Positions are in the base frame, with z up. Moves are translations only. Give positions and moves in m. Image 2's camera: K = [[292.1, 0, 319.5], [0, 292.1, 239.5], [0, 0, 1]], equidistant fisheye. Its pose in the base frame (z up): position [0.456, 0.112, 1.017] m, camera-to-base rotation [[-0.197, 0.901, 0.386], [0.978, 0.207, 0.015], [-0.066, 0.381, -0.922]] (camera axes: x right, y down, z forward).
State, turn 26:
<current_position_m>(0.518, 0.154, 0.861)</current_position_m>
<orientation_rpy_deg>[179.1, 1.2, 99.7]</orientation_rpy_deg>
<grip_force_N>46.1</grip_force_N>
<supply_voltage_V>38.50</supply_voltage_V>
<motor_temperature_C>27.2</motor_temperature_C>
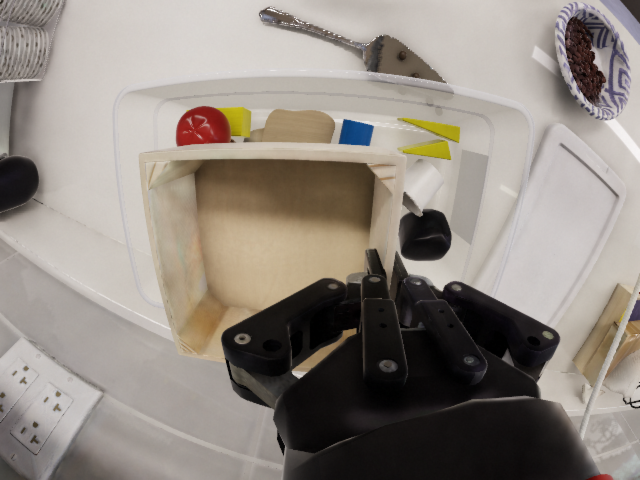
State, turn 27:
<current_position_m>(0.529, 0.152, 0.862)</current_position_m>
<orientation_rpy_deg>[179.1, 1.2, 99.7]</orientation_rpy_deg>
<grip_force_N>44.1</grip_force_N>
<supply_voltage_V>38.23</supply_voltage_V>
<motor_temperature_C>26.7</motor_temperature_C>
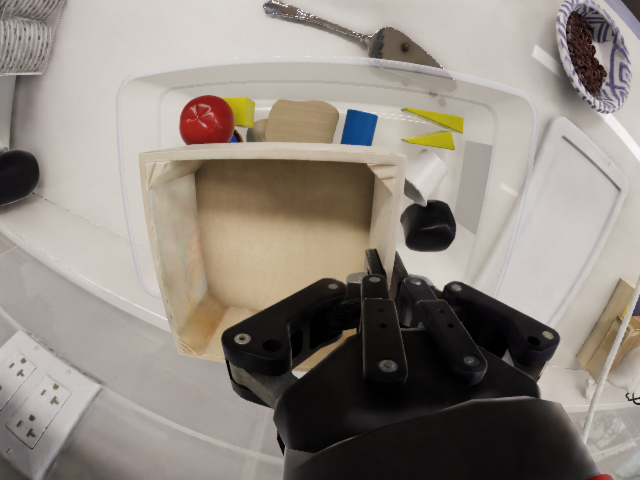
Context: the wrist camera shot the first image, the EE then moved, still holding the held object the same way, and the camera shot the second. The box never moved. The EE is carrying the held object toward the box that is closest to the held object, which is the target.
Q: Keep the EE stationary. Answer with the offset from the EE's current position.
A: (0.000, 0.000, 0.000)
